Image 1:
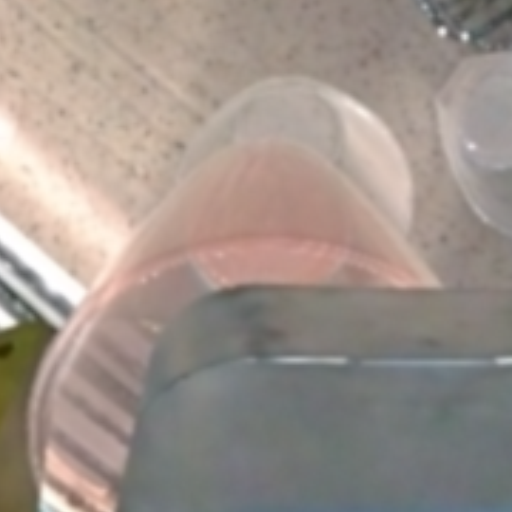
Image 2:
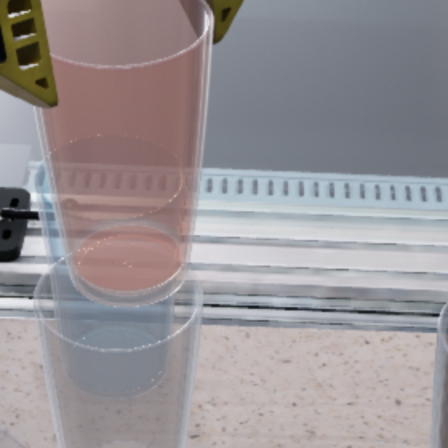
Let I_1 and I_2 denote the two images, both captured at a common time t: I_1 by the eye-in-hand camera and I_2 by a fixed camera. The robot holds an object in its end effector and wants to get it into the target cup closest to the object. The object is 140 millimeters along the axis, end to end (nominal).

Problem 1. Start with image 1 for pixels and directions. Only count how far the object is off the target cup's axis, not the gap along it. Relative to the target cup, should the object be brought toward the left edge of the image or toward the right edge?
It should be brought toward the right edge.
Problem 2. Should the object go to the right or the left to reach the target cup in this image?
The right
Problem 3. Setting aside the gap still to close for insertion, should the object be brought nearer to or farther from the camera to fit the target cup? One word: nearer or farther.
nearer
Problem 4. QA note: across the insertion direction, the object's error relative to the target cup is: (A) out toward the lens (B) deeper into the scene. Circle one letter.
B
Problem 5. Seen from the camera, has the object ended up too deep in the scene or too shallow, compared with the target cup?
Too deep
